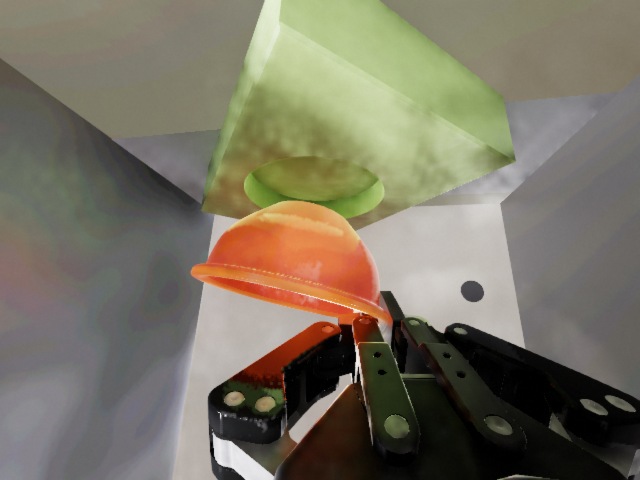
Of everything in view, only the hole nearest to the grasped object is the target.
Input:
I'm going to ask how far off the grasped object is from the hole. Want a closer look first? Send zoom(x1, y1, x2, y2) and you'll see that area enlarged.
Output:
zoom(210, 130, 470, 390)
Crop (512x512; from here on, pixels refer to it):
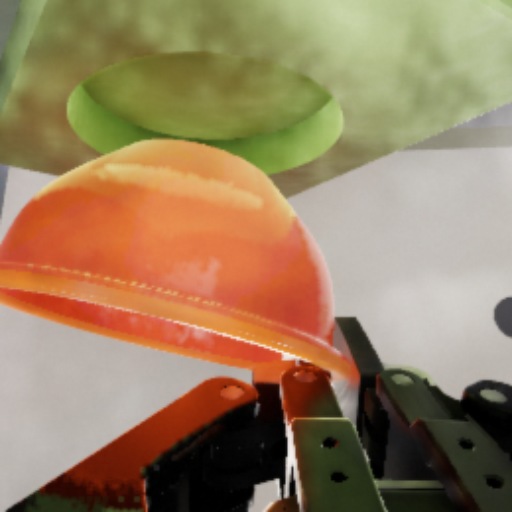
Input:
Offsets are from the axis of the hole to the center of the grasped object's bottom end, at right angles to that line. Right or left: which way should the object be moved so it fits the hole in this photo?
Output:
right
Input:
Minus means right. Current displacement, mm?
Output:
1.5 mm
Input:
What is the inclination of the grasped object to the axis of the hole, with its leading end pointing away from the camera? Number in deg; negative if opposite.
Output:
1.3
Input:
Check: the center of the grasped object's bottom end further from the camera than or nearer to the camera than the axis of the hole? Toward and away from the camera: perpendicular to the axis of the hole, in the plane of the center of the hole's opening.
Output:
further
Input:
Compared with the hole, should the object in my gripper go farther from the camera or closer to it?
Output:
It should go closer to the camera.
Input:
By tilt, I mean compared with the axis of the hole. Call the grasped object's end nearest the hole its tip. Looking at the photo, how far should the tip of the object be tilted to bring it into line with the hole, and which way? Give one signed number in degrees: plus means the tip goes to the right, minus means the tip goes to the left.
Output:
-10.8°
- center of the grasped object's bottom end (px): (198, 176)
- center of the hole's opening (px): (205, 130)
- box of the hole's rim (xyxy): [66, 51, 343, 179]
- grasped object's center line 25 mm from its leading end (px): (179, 249)
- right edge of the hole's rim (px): (338, 137)
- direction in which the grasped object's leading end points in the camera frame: [0.22, -0.92, 0.32]
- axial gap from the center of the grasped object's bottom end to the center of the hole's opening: 8.8 mm
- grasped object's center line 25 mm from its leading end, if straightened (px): (194, 252)
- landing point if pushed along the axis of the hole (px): (199, 150)
